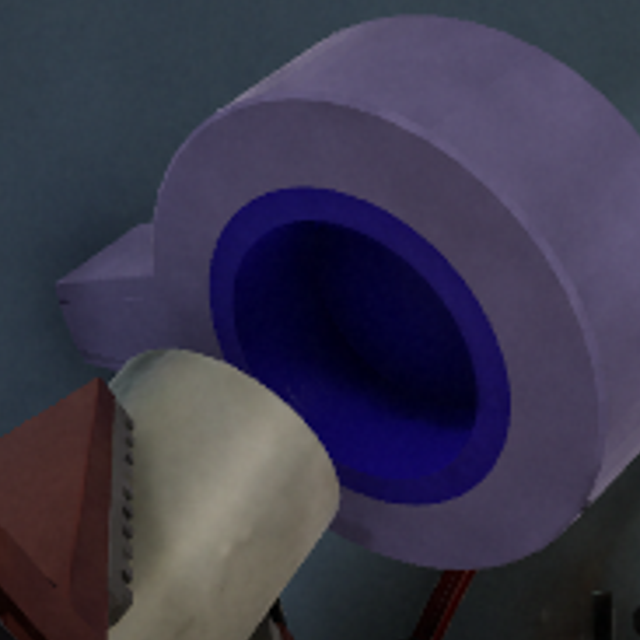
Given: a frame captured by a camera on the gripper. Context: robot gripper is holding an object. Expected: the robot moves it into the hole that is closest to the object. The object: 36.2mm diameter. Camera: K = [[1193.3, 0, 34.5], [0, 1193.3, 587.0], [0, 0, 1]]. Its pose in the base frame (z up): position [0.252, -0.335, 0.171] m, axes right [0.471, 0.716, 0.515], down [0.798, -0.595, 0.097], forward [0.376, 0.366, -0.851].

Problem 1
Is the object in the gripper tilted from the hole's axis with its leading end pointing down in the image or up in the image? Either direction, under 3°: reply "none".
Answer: up
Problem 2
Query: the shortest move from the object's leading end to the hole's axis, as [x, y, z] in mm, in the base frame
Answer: [-7.1, 0.0, 18.7]
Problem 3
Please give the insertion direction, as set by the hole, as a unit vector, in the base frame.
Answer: [0.00, 1.00, 0.00]
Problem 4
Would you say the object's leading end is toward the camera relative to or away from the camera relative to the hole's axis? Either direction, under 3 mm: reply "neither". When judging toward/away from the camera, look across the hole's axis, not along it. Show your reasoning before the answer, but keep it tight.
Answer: Leading end at (226, 443), hole at (346, 356)
Gap along the axis ≈ 9.1 mm
Pushed straight in, it lands at (268, 408)
Its miss has a component of 92.6 px away from the camera
Scale that way ≈ 4.63 px/mm
Offset = 92.6 / 4.63 = 20.0 mm
So: away
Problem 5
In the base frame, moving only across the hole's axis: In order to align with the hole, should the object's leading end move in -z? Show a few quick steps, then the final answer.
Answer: Move down in the image ≈ 1.4 mm, along [0.91, 0.00, 0.42]
Move away from the camera ≈ -20.0 mm, along [0.42, 0.00, -0.91]
z: 1.4 × 0.42 + -20.0 × -0.91 = 18.8 mm
So: no
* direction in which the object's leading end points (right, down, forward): [0.59, -0.74, 0.32]
